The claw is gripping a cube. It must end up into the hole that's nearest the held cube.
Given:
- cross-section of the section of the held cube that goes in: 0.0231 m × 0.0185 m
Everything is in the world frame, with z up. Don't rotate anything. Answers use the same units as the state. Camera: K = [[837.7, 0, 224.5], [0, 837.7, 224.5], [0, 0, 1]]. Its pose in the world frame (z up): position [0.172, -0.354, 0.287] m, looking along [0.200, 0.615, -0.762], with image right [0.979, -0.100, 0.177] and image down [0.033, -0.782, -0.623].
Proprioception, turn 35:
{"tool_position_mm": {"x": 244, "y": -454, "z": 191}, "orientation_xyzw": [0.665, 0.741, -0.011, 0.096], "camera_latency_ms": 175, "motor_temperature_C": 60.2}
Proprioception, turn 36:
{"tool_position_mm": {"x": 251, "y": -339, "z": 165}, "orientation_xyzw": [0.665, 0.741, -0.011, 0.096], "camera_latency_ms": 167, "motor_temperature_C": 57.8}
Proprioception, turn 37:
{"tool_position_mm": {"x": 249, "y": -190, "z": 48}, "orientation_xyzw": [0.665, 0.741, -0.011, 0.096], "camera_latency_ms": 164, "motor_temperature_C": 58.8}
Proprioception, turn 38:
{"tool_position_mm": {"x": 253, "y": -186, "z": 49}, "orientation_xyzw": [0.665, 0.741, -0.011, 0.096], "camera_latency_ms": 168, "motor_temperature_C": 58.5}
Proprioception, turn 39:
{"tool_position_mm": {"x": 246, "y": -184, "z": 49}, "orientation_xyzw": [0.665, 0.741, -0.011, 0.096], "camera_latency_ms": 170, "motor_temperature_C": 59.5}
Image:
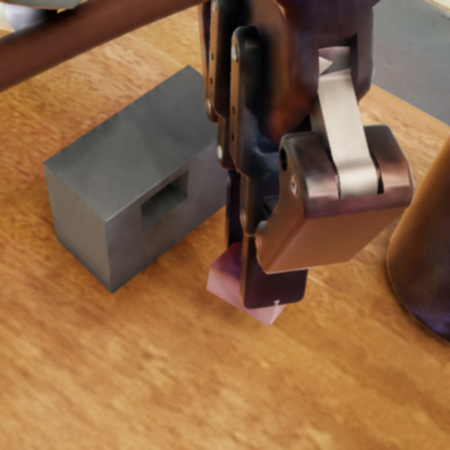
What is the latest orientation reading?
[0.665, 0.741, -0.011, 0.096]
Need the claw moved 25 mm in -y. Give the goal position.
{"x": 246, "y": -209, "z": 49}
